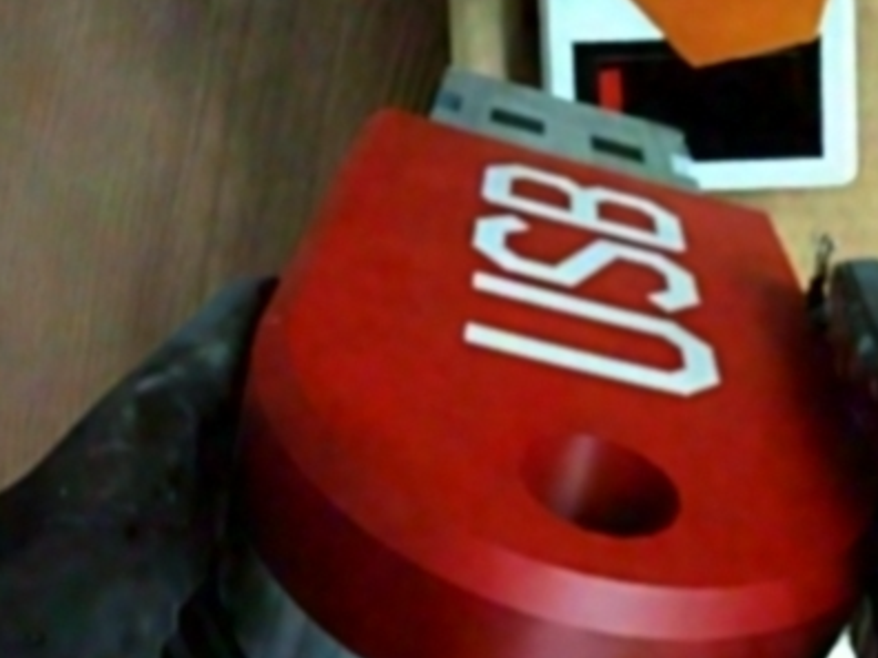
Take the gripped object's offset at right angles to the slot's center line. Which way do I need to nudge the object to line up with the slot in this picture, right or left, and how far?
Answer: Right, 19.4 mm
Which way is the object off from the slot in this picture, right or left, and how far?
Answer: Left, 19.4 mm
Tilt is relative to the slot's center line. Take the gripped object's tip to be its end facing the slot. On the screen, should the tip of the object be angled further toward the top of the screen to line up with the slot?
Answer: No
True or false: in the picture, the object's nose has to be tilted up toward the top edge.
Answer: False
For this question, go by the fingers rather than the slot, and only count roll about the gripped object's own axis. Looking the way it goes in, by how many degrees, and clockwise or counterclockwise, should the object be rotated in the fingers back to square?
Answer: It should be rotated 18° counterclockwise back to square.
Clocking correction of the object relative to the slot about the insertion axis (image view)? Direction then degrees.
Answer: CCW 20 deg
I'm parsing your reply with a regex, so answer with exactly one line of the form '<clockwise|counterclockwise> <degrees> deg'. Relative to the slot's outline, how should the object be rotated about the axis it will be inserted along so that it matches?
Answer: counterclockwise 20 deg
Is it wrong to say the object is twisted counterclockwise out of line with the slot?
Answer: Yes
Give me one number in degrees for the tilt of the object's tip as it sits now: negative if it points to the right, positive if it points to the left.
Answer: +8°
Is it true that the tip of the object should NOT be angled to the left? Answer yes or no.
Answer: yes
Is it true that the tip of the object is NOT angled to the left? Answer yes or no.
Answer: no
